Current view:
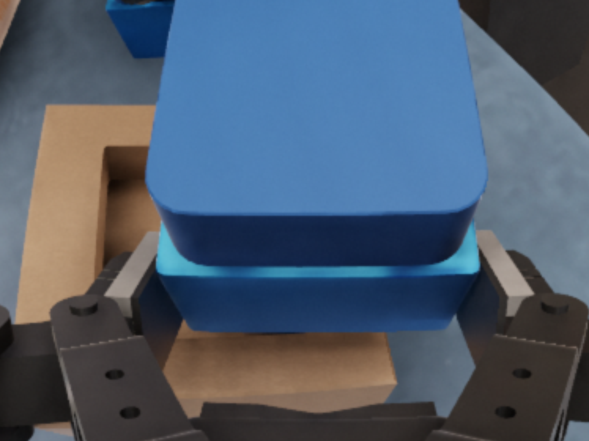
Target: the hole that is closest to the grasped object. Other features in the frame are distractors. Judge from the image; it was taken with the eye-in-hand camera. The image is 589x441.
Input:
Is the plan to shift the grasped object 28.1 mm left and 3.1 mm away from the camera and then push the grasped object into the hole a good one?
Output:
No. Tilt the grasped object's tail end 8° right and 10° away from the camera, pivoting on its leading end. Roll it 8° counterclockwise, as seen from its tail end. Then make that move, and push it straight in.

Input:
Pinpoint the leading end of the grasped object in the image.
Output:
x=318, y=215

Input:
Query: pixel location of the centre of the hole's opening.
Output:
x=211, y=232

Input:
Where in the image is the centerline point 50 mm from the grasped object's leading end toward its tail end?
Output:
x=316, y=101

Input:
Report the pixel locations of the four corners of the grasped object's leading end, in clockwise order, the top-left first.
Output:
x=208, y=116, x=428, y=115, x=449, y=329, x=187, y=330

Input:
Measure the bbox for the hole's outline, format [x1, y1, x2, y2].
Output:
[91, 145, 342, 338]

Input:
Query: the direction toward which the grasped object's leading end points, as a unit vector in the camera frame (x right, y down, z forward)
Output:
[0.01, 0.59, 0.81]

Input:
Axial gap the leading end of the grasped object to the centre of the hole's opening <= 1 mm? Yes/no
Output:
No

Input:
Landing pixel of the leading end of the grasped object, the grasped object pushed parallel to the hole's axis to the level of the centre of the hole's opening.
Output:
x=307, y=256

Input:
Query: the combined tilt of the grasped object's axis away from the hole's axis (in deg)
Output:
13°
